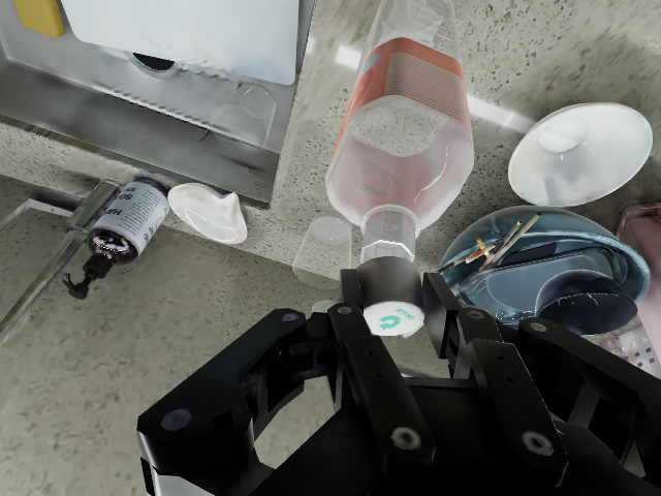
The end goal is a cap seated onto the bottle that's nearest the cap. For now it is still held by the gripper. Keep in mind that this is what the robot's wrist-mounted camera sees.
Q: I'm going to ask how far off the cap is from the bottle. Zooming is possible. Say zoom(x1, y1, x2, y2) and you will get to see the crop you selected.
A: zoom(330, 210, 460, 340)
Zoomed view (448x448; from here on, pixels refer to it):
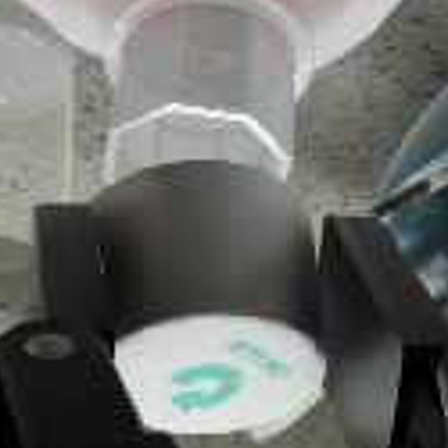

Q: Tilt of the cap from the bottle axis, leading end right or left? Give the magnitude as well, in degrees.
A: left, 9°

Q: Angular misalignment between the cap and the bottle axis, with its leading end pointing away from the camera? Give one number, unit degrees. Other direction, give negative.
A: 1
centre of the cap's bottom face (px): [190, 234]
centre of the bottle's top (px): [194, 168]
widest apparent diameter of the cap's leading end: 238 px
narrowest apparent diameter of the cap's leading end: 144 px
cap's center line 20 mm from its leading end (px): [202, 357]
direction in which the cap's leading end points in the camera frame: [0.02, -0.74, 0.67]
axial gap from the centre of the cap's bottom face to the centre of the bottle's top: 11.9 mm
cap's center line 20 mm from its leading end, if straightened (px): [179, 357]
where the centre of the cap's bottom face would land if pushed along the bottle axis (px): [196, 169]
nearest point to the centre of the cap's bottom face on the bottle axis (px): [188, 233]
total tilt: 9°
